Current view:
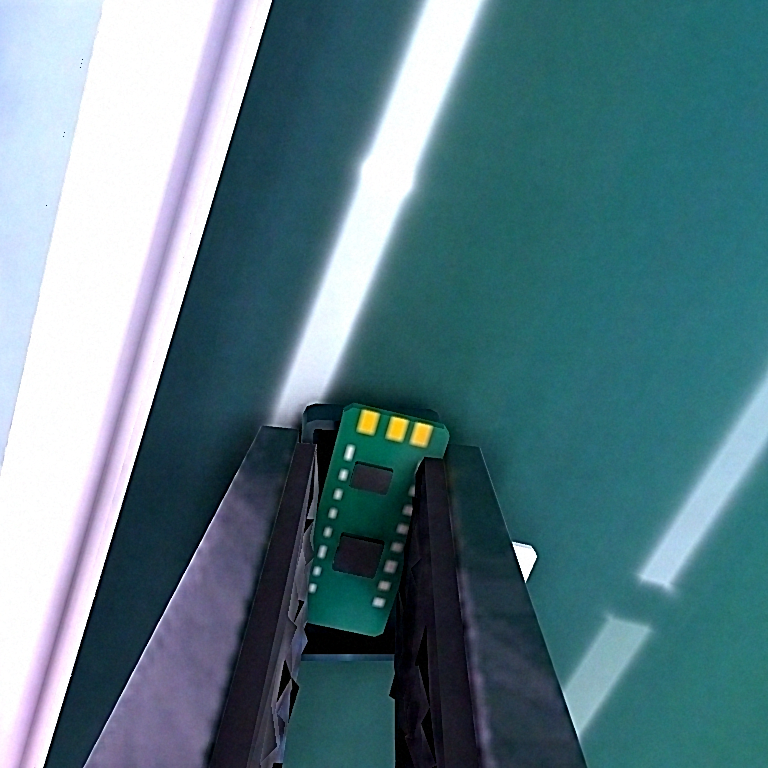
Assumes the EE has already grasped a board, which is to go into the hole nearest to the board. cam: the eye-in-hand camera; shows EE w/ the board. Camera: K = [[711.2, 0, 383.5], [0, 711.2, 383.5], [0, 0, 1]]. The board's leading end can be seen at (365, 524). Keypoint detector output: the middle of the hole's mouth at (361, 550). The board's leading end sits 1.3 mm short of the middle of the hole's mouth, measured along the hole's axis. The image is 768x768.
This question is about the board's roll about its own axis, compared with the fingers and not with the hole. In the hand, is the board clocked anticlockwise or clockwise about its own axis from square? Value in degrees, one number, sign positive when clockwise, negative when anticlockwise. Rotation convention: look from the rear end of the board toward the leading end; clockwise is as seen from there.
8
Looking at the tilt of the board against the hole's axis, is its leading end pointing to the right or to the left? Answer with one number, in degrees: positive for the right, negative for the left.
8
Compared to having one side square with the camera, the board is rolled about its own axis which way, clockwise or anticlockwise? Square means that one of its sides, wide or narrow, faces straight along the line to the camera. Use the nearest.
Clockwise
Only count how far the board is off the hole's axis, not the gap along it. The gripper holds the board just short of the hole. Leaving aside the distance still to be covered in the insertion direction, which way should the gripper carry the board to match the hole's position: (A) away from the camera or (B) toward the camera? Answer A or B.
A
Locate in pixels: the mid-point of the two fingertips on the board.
(359, 539)
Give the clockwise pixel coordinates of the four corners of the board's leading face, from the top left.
(345, 400), (451, 425), (381, 630), (290, 611)
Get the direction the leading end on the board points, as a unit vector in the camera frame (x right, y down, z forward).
[0.02, -0.42, 0.91]
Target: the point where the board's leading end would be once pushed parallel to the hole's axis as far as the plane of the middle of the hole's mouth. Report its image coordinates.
(364, 517)
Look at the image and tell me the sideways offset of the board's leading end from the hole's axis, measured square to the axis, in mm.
4.5 mm
